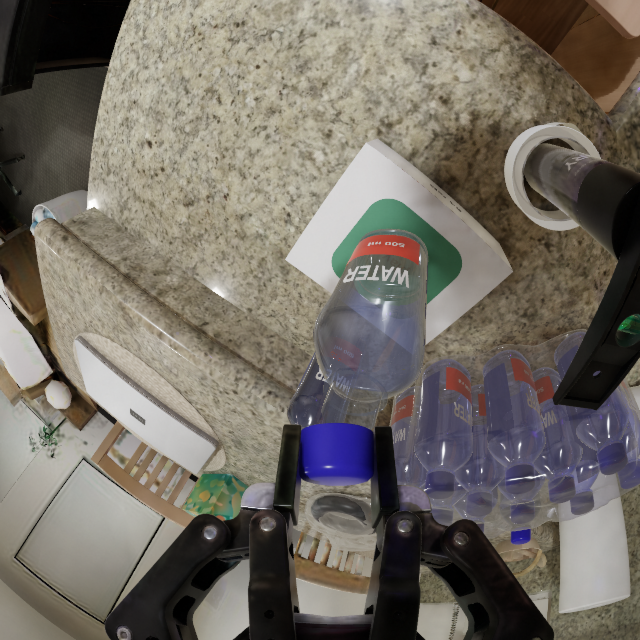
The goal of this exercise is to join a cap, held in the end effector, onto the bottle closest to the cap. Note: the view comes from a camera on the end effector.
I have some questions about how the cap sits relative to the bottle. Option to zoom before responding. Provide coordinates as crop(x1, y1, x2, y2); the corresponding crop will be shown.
crop(260, 360, 410, 510)
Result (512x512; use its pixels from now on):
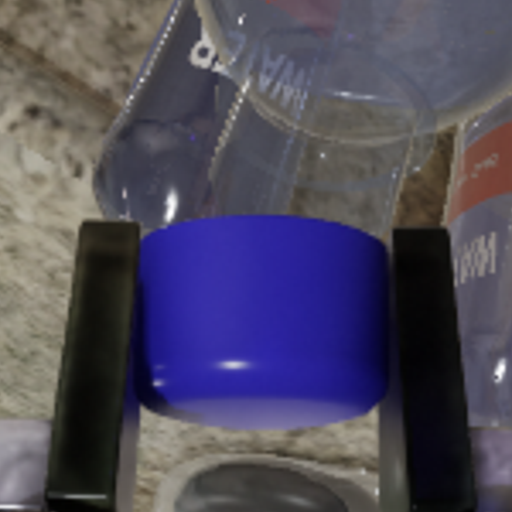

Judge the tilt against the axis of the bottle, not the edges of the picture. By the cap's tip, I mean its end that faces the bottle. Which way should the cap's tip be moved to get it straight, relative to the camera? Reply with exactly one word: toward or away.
away

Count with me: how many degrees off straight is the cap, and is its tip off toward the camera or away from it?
13 degrees, toward the camera.

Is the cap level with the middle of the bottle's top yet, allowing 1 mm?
no

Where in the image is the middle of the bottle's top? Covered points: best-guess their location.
(298,197)

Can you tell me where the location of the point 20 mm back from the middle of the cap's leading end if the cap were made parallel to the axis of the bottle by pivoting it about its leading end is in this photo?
(212,396)

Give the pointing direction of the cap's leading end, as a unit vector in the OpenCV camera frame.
[0.04, -0.78, 0.62]

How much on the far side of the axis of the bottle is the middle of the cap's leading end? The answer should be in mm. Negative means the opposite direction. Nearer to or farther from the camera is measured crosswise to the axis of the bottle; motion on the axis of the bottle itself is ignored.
-3.6

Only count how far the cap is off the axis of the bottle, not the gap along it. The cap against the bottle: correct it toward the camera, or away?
away

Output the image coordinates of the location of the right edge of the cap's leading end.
(386,259)

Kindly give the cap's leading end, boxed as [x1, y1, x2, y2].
[134, 213, 388, 290]

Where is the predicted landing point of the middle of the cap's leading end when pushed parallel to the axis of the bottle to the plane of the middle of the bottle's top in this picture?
(287,177)

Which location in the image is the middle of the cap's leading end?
(261,256)

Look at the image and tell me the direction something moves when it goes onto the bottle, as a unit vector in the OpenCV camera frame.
[0.30, -0.57, 0.77]

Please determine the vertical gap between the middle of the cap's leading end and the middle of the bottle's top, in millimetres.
12.7 mm

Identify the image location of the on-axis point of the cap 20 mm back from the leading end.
(257,415)

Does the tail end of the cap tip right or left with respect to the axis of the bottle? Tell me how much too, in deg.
right, 16 degrees

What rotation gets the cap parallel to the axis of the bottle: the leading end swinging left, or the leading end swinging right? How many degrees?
right, 16 degrees

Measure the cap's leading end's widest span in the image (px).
254 px

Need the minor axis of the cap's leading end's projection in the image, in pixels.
78 px

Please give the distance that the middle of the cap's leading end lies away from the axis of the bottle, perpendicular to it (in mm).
4.2 mm
